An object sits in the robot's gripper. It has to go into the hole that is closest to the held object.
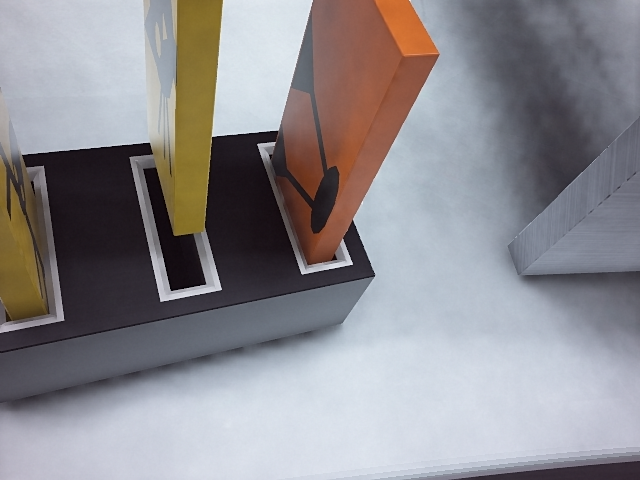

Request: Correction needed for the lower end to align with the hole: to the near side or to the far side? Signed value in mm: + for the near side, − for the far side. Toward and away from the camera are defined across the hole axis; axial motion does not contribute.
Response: 8.4

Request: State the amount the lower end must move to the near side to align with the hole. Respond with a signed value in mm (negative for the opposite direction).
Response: 8.4

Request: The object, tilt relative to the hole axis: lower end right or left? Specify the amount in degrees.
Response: Right, 1 deg

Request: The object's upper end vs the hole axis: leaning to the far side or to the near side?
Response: Far side

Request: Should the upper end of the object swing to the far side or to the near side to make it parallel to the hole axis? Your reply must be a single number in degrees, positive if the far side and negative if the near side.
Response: -7

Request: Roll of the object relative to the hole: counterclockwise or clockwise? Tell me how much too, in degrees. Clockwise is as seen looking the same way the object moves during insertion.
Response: Clockwise, 1 deg
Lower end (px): [174, 180]
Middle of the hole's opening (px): [173, 220]
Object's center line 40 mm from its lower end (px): [176, 37]
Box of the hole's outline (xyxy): [137, 157, 212, 293]
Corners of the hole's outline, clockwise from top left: [137, 162], [178, 157], [212, 284], [167, 293]
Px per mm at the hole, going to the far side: 3.5
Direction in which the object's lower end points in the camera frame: [-0.21, 0.60, 0.77]
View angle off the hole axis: 32 deg
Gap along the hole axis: 4.8 mm
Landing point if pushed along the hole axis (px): [174, 192]
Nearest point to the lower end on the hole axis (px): [173, 209]
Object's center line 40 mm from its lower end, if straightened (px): [179, 53]
